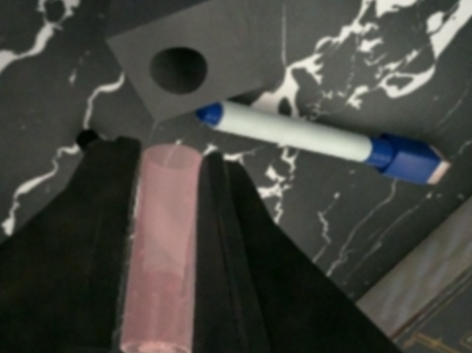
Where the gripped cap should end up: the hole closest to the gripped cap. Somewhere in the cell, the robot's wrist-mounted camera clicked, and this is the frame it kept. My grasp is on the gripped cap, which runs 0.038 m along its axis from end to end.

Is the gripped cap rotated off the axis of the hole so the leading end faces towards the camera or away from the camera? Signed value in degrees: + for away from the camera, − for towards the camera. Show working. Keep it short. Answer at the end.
If it were straight, the gripped cap would be seen about 41° from end-on
It's seen about 63° from end-on
Its tail end leans 63 - 41 = 22° away from the camera, so its leading end points towards the camera
Answer: -22

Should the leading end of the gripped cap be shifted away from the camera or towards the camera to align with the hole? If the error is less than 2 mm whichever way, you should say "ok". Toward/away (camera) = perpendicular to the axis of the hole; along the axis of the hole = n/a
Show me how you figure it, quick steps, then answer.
Leading end at (173,157), hole at (178,70)
Gap along the axis ≈ 33.4 mm
Pushed straight in, it lands at (179,60)
Its miss has a component of 9.8 px towards the camera
Scale that way ≈ 3.54 px/mm
Offset = 9.8 / 3.54 = 2.8 mm
Answer: Away

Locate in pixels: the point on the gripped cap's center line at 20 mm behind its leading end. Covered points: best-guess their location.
(164,252)

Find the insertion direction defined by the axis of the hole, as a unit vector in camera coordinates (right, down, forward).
[0.05, -0.58, 0.81]

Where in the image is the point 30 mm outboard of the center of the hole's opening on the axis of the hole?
(173,156)

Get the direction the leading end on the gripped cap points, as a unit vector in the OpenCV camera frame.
[0.08, -0.84, 0.54]
